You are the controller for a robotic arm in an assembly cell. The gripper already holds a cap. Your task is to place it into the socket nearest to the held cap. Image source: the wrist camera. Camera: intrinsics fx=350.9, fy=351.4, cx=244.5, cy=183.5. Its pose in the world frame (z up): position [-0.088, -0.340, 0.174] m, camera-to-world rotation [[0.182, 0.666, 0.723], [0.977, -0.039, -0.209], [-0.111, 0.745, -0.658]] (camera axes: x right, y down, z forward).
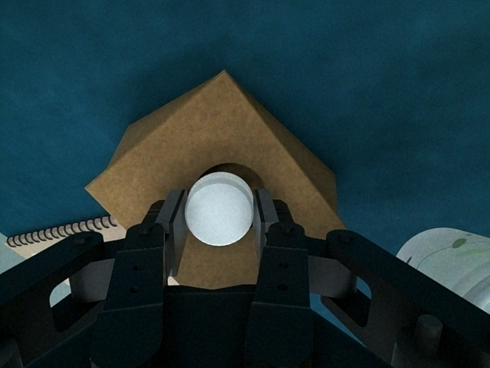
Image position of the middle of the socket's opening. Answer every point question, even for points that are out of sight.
[229, 199]

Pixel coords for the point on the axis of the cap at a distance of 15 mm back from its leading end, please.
[220, 213]

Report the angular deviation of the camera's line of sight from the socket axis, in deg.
17°

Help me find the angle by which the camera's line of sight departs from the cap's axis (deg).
17°

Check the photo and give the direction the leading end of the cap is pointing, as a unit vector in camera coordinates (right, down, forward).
[-0.04, -0.25, 0.97]

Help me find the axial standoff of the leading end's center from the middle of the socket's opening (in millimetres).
2 mm

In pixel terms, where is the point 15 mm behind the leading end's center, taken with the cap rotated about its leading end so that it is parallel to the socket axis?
[220, 214]

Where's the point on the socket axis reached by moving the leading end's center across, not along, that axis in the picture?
[229, 200]

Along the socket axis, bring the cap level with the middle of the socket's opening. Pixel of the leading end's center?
[221, 202]

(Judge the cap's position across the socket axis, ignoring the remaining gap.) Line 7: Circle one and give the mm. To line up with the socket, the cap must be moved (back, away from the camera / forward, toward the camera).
Forward, toward the camera, 1 mm

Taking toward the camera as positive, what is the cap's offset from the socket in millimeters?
-1 mm

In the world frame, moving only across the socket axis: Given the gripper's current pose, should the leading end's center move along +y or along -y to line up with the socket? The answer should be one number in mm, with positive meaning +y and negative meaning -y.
4

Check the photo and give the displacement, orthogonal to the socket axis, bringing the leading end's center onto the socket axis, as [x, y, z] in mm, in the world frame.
[-0.3, 4.1, -1.4]

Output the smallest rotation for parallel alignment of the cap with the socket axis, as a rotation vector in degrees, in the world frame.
[-1, 1, -1]

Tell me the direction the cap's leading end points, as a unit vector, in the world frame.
[0.53, -0.23, -0.82]
